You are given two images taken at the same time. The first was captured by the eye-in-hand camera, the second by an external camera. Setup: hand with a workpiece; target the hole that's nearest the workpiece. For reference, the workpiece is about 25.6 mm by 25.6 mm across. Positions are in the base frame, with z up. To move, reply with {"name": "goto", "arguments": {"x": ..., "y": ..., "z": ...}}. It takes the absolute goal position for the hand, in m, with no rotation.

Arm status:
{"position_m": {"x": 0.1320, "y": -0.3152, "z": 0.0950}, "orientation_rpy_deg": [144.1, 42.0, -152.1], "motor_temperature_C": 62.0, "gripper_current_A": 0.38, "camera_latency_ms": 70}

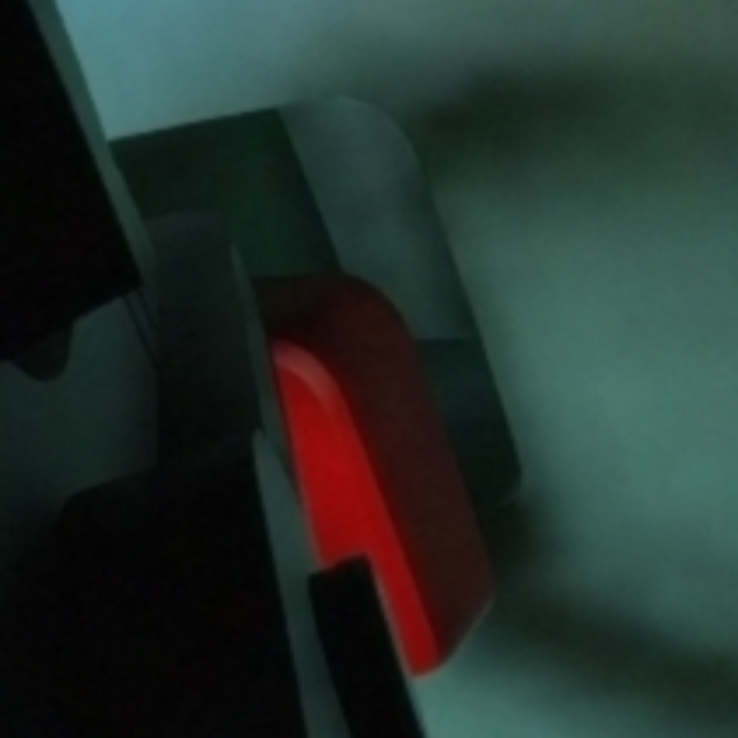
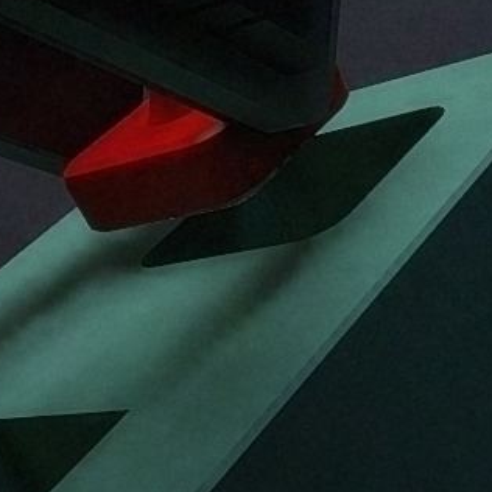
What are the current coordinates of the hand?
{"x": 0.1320, "y": -0.3152, "z": 0.0950}
